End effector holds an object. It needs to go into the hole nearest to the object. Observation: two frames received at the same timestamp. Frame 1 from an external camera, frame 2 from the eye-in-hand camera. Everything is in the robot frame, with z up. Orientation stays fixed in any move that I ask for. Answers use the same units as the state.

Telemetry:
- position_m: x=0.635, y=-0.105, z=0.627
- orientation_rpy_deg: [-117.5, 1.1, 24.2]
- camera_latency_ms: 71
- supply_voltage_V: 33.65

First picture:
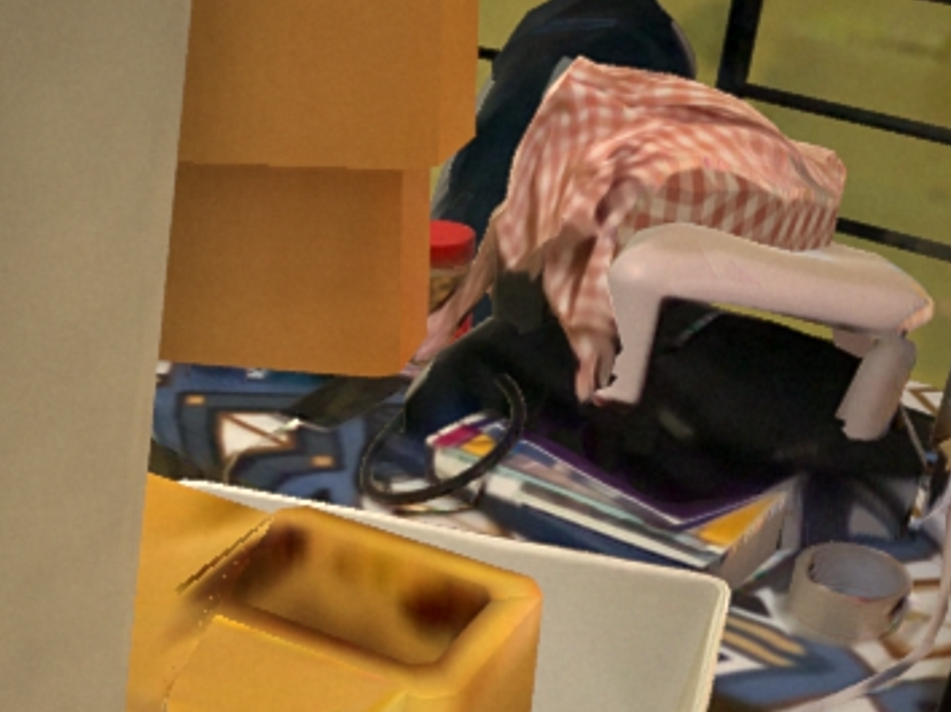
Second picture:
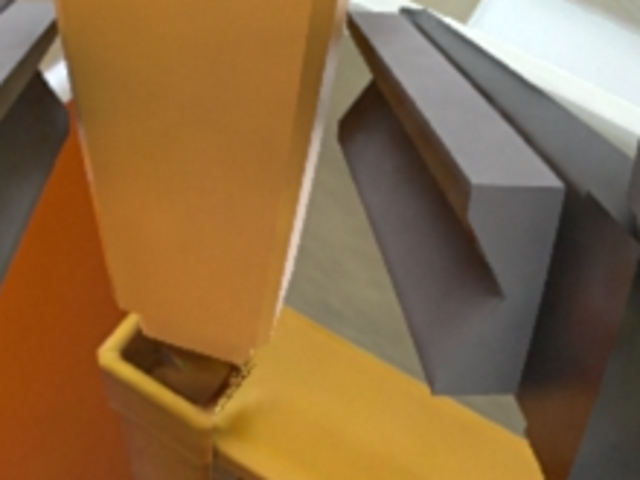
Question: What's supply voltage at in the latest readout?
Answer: 33.65 V

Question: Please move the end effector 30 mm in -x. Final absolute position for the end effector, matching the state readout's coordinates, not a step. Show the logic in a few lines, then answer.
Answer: Now at x=0.635, y=-0.105, z=0.627
Move by x=-0.030, y=0.000, z=0.000
x: 0.635 - 0.030 = 0.605
y: -0.105 + 0.000 = -0.105
z: 0.627 + 0.000 = 0.627
Final answer: x=0.605, y=-0.105, z=0.627
